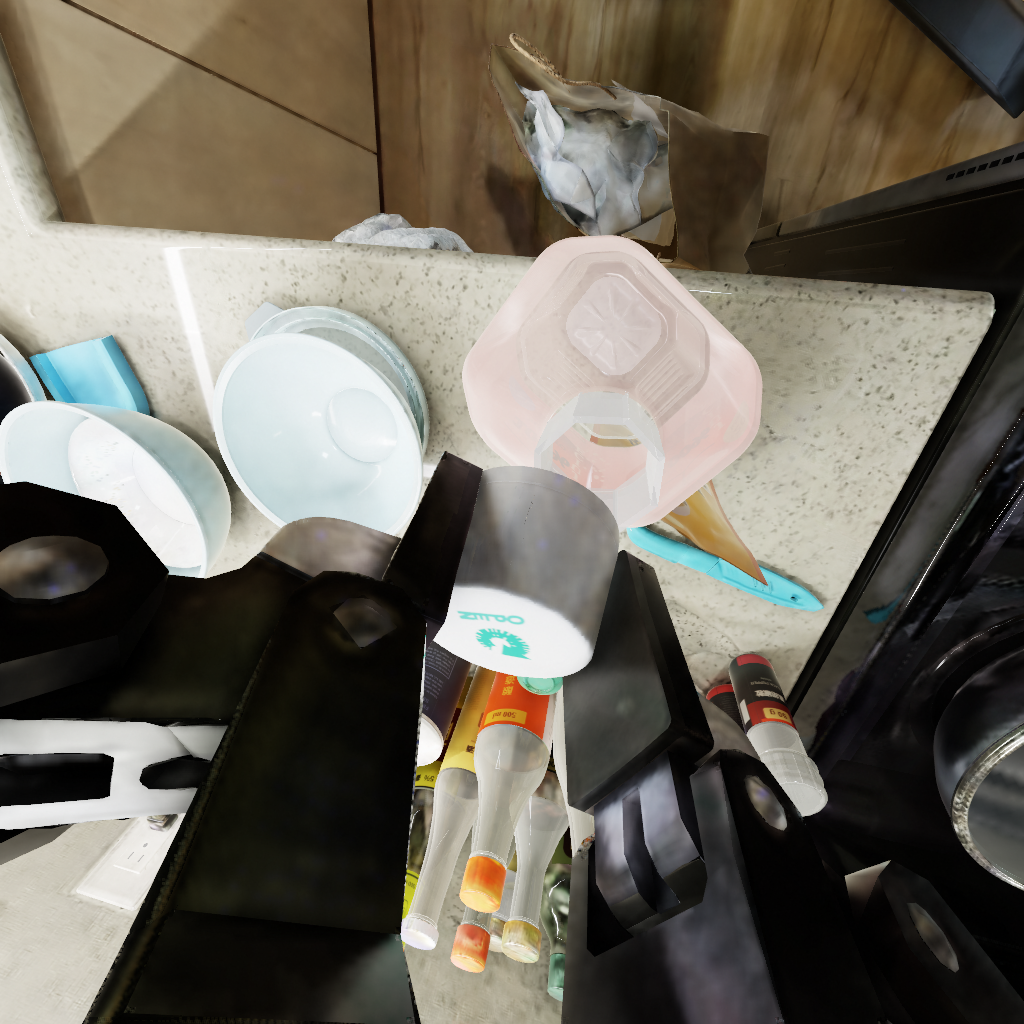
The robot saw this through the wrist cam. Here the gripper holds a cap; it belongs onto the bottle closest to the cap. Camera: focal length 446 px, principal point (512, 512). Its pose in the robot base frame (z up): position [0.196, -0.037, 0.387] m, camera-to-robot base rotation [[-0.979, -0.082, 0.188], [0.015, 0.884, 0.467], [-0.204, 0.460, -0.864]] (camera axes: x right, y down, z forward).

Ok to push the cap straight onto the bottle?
Not yet. Tilt the cap's tail end 20° nearer to the camera, pivoting on its leading end. Shift the cap 9.9 mm to the right and 8.2 mm nearer to the camera. Then slide it straight on.
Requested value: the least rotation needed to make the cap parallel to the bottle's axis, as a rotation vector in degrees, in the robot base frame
[20, -4, 0]
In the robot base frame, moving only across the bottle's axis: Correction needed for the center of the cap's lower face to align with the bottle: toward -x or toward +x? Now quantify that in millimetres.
-x, 11.1 mm
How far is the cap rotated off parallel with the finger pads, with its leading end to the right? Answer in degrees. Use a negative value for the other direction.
0
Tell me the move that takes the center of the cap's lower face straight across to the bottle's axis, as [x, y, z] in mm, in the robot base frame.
[-11.1, -6.5, 0.0]
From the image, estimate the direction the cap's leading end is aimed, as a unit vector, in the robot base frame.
[-0.06, -0.34, -0.94]
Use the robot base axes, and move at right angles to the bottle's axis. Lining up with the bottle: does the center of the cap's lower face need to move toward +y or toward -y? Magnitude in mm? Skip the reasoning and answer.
-y, 6.5 mm
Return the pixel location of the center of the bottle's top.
(595, 478)
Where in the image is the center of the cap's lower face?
(532, 528)
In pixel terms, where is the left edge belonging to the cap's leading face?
(451, 509)
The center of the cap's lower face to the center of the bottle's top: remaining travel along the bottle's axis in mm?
11.4 mm
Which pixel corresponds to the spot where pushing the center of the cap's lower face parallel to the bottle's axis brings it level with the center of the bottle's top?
(541, 502)
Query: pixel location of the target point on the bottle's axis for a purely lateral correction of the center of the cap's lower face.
(593, 503)
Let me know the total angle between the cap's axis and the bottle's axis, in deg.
20°
